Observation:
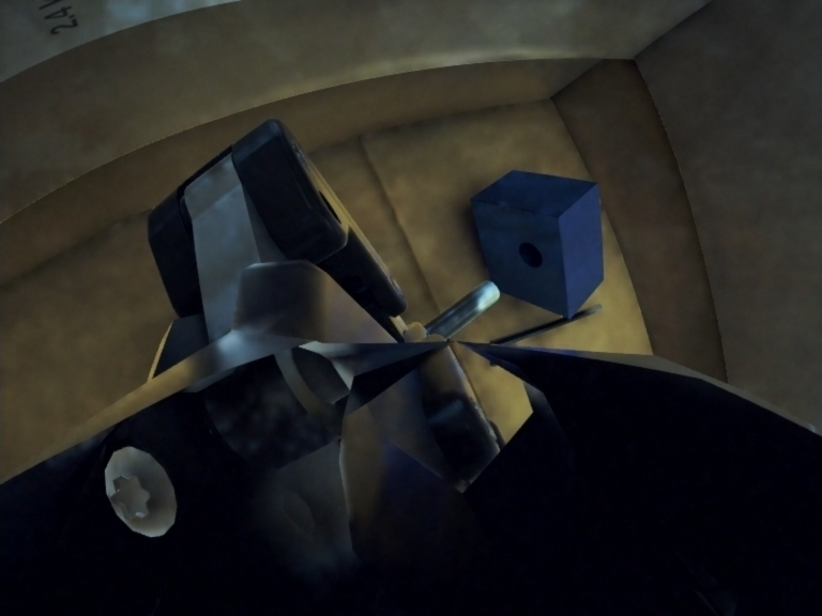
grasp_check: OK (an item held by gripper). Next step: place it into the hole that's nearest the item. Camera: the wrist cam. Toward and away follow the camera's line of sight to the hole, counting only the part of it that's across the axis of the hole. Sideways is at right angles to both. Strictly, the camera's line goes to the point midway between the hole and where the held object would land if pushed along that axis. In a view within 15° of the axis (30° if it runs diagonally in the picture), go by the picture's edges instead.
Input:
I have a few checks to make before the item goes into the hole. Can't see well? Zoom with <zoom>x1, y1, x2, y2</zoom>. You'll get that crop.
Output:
<zoom>410, 190, 580, 360</zoom>
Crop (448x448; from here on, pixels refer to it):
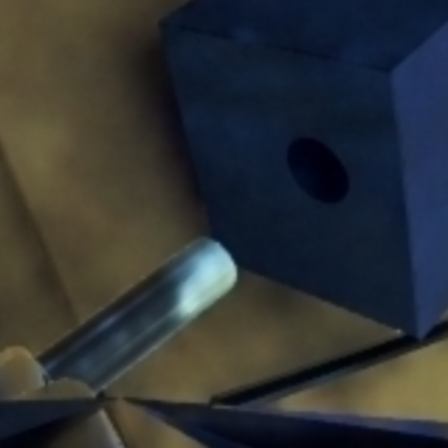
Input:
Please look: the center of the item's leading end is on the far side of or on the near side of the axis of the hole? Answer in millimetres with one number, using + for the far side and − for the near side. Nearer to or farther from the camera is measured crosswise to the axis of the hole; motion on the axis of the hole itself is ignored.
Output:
-1.5
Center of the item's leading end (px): [214, 262]
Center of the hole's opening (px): [317, 171]
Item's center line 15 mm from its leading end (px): [152, 309]
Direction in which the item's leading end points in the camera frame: [0.75, -0.52, 0.42]
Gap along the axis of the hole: 30.5 mm
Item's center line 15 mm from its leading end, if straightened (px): [154, 316]
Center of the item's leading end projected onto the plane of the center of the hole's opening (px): [321, 167]
